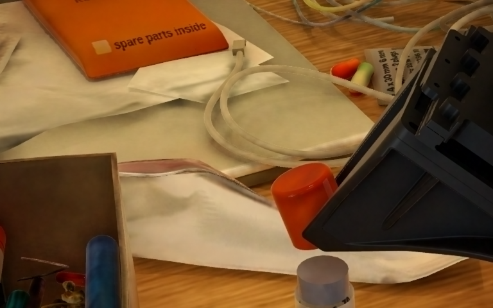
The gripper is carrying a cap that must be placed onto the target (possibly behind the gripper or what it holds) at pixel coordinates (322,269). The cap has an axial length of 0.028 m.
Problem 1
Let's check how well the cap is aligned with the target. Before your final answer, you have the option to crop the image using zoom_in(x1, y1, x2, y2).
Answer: zoom_in(250, 148, 410, 308)
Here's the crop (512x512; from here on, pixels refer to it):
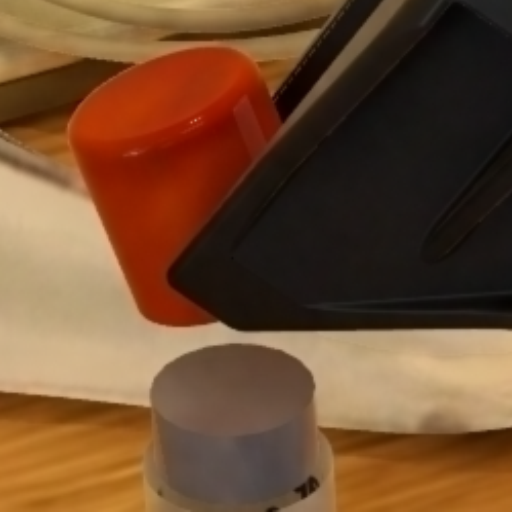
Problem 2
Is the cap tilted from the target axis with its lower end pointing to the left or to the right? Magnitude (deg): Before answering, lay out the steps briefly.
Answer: Lower end at [233, 271]
20 mm back along its center line: [180, 141]
If it were straight, that would be at [225, 140]
The difference has a component of 45.3 px to the left
At about 7.74 px/mm, that's 45.3 / 7.74 = 5.9 mm
Its tail end leans asin(5.9 / 20) = 17° that way, so its lower end points to the right
=> Right, 17°
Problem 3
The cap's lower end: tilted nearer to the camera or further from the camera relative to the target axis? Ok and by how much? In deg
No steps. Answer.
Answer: Nearer, 6°
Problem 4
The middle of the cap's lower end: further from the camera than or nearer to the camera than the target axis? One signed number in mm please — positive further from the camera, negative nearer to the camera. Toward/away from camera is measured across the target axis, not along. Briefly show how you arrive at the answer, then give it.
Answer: Lower end at [233, 271], target at [232, 388]
Gap along the axis ≈ 16.0 mm
Pushed straight on, it lands at [239, 373]
Its miss has a component of 14.7 px further from the camera
Scale that way ≈ 4.24 px/mm
Offset = 14.7 / 4.24 = 3.5 mm
=> 3.5
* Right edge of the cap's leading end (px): [330, 239]
